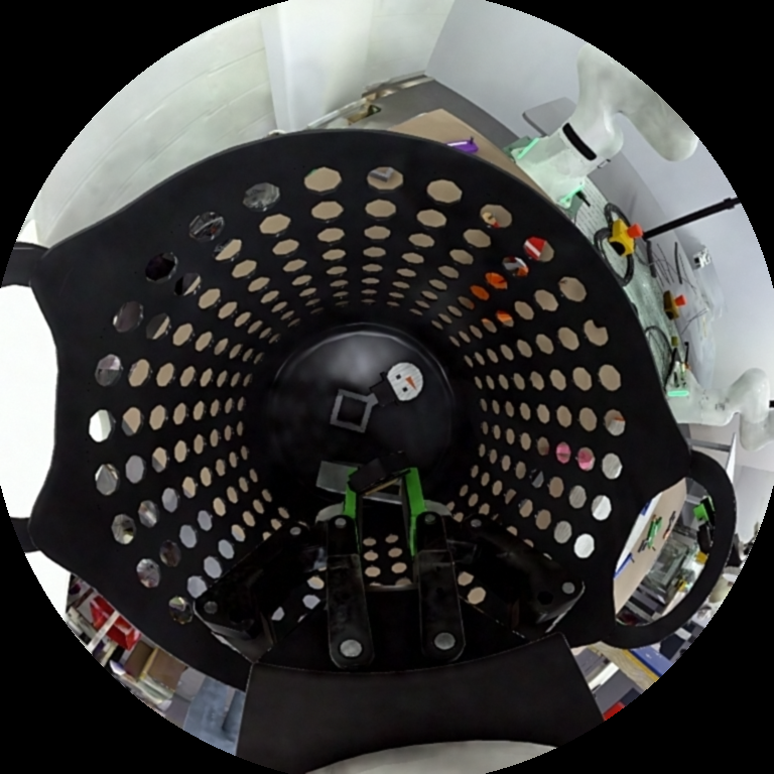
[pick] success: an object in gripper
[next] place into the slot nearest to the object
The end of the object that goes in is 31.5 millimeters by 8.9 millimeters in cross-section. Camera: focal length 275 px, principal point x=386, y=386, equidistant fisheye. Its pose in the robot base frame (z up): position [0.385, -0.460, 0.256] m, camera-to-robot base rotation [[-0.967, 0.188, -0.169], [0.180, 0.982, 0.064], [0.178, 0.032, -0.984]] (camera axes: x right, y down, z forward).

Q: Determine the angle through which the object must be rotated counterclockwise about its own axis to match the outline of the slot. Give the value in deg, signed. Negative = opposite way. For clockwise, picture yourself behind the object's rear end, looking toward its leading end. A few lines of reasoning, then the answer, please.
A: Across its leading end, its midline runs from x=358, y=492 to x=397, y=474
Matched to the slot, that would run from x=356, y=479 to x=399, y=487
So it's rolled about 35° counterclockwise
So: -35
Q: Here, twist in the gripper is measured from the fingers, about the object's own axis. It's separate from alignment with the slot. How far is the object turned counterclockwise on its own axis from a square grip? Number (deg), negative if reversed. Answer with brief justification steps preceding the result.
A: Across its leading end, its midline runs from x=358, y=492 to x=397, y=474
Square in the fingers, that would run from x=356, y=484 to x=399, y=482
So it's rolled about 23° counterclockwise
So: 23
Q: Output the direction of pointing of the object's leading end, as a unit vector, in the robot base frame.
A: [-0.02, 0.48, -0.88]
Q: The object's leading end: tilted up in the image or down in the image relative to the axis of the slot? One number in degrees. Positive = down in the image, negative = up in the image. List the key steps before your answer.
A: Leading end at x=377, y=483
50 mm back along its center line: x=380, y=472
If it were straight, that would be at x=379, y=473
The difference has a component of 1.3 px up in the image
At about 2.27 px/mm, that's 1.3 / 2.27 = 0.6 mm
Its rear end leans asin(0.6 / 50) = 1° that way, so its leading end points down in the image
So: 1
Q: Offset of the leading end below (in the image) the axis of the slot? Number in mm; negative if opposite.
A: 0.2
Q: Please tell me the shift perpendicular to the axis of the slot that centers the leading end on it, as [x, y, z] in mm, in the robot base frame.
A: [-0.6, -0.1, 0.0]
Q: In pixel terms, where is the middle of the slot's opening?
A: x=378, y=484
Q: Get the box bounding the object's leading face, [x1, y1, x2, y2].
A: [355, 468, 400, 498]
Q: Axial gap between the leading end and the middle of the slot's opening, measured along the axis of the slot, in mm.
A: Can't tell exactly when looking along the axis: roughly 0 to 19 mm. A side view would settle it.
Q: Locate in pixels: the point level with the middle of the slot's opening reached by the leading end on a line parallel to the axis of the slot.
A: x=377, y=484
